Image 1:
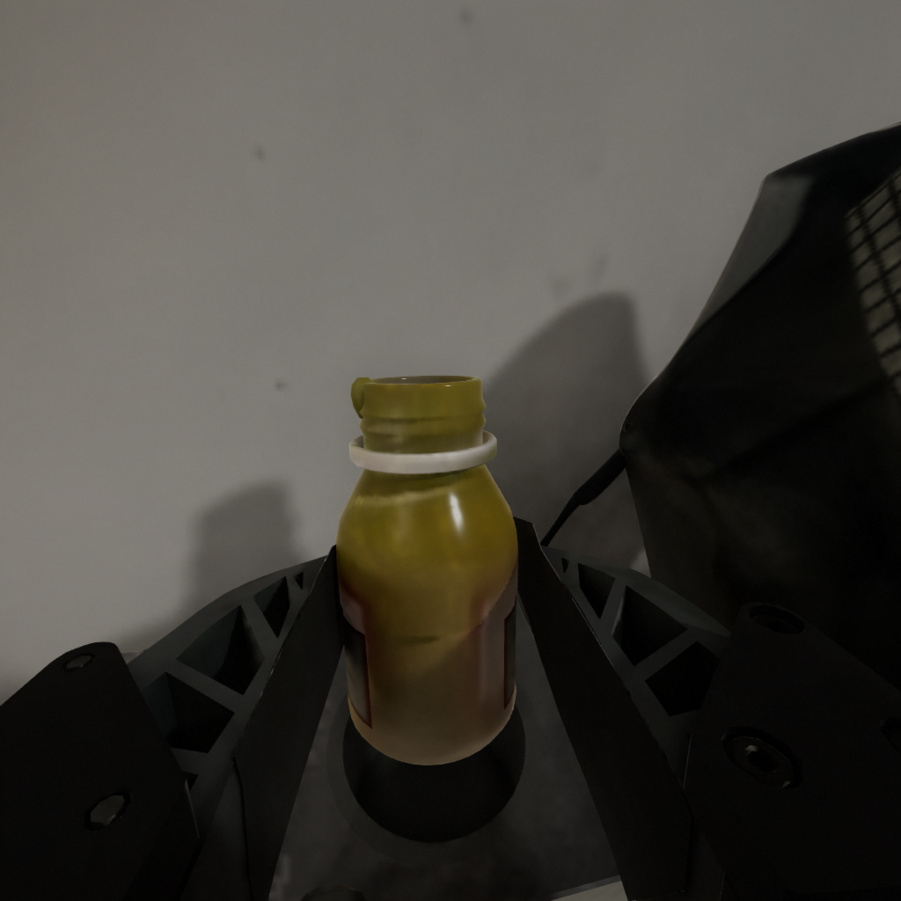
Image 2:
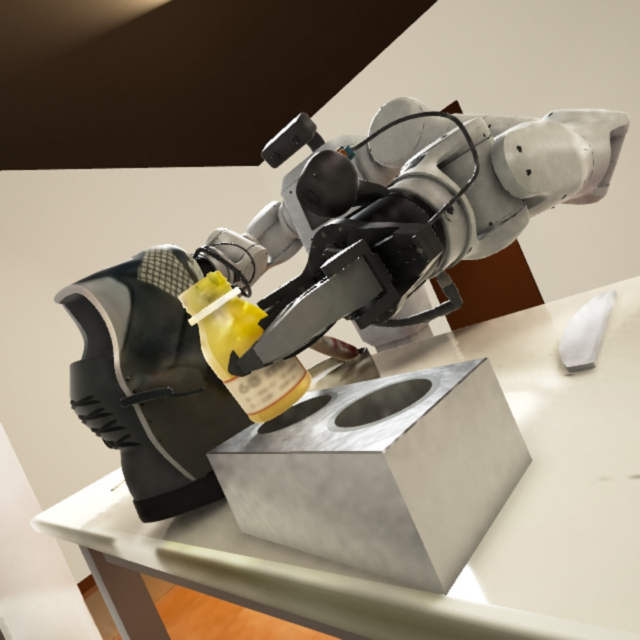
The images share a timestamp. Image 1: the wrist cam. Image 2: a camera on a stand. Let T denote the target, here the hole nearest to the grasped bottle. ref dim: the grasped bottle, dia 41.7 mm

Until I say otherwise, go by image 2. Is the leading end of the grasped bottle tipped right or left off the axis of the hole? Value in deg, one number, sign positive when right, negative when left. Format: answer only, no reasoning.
+11
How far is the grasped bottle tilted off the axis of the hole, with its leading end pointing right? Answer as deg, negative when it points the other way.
+11
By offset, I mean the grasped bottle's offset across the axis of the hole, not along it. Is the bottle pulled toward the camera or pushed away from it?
pulled
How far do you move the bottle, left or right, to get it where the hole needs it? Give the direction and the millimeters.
2.6 mm right
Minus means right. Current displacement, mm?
2.6 mm
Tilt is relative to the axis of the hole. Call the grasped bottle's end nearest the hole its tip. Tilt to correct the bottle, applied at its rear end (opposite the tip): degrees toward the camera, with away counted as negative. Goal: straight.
-6°
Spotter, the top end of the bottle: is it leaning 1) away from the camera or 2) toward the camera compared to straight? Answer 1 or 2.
2
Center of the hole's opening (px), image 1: [434, 731]
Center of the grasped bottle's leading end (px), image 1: [433, 697]
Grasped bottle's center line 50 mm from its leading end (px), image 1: [426, 513]
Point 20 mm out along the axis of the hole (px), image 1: [434, 679]
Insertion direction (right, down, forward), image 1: [-0.01, 0.90, 0.44]
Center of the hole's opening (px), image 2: [294, 413]
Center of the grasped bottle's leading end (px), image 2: [284, 401]
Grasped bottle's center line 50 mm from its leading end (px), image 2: [232, 329]
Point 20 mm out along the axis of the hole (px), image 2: [280, 381]
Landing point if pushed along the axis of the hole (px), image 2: [290, 415]
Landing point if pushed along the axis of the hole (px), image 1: [433, 720]
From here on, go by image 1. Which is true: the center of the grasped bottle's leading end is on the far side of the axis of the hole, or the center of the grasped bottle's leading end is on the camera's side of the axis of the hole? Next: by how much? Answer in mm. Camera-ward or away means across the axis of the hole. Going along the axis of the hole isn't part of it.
Far side, 2.9 mm
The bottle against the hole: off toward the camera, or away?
away
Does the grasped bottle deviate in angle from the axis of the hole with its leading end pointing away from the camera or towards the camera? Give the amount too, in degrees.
Towards, 13°
